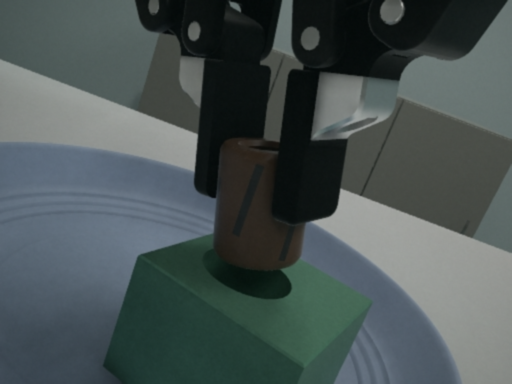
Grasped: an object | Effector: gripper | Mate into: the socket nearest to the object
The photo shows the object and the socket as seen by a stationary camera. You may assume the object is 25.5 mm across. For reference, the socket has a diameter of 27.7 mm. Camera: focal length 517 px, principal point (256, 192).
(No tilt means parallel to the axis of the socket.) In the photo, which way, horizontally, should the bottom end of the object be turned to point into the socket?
Left

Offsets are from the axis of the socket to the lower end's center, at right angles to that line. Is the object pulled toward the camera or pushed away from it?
pulled

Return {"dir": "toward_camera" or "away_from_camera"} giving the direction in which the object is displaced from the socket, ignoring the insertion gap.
{"dir": "toward_camera"}

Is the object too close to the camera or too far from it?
Too close
